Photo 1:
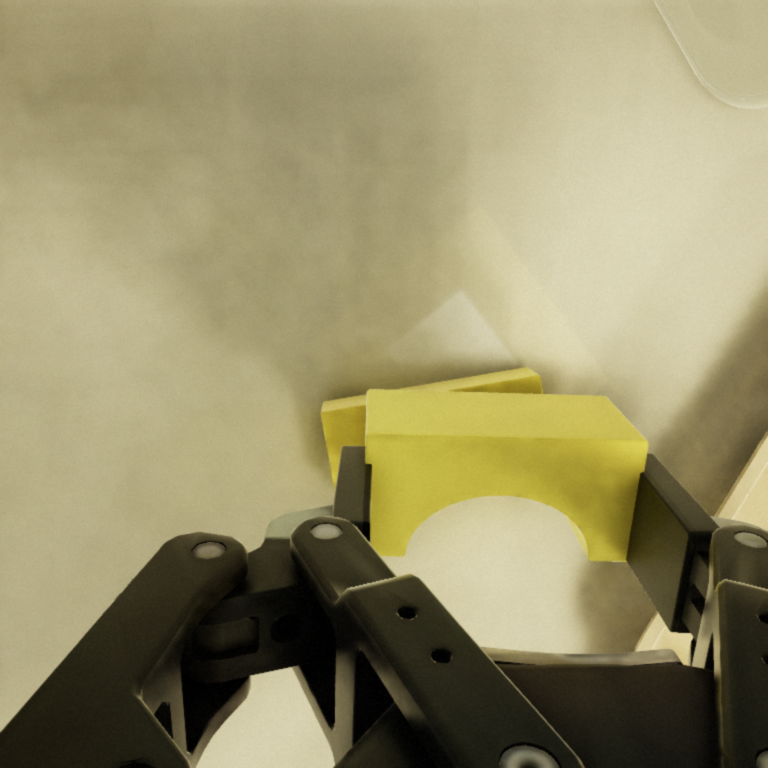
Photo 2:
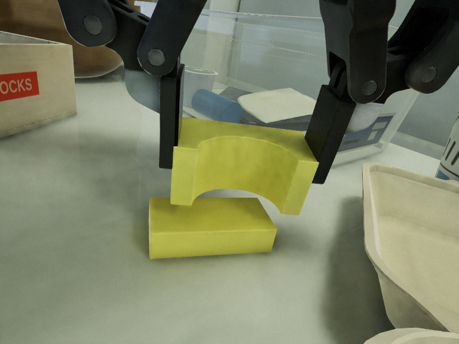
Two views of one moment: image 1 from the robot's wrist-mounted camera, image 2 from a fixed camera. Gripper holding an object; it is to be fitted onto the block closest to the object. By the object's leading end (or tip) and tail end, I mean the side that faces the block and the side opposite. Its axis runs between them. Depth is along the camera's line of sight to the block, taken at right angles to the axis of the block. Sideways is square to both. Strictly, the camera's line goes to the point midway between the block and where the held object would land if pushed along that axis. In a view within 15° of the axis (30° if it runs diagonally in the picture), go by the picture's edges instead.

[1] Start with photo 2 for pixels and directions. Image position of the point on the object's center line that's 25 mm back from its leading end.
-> (243, 146)

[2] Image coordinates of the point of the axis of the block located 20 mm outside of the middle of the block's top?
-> (218, 177)

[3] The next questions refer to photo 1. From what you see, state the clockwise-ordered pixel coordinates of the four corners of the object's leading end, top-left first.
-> (366, 388), (607, 395), (592, 501), (363, 495)

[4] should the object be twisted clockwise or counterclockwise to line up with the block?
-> counterclockwise

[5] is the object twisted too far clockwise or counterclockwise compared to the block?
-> clockwise

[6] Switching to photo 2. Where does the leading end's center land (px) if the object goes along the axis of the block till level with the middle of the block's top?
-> (230, 210)

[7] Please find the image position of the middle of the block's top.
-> (212, 212)

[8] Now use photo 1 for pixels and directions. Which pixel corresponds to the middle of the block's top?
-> (439, 446)

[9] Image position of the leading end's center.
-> (482, 446)

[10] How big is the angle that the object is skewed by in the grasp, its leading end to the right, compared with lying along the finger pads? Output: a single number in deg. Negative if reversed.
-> 0

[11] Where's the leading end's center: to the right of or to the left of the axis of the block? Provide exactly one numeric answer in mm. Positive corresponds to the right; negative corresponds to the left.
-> 10.0

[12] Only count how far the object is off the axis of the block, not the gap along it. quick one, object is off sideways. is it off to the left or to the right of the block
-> to the right

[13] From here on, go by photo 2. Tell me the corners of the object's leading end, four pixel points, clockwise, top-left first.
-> (177, 168), (286, 179), (299, 216), (170, 204)

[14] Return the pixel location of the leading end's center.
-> (234, 190)

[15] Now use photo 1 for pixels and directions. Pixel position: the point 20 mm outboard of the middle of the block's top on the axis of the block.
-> (448, 468)

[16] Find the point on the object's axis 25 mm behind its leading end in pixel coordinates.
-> (499, 491)

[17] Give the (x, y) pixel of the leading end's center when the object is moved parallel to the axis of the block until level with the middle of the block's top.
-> (475, 434)

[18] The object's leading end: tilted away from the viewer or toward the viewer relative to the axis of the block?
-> Toward

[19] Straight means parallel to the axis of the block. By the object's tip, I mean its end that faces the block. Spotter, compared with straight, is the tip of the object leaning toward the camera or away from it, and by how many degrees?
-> Toward the camera, 6°
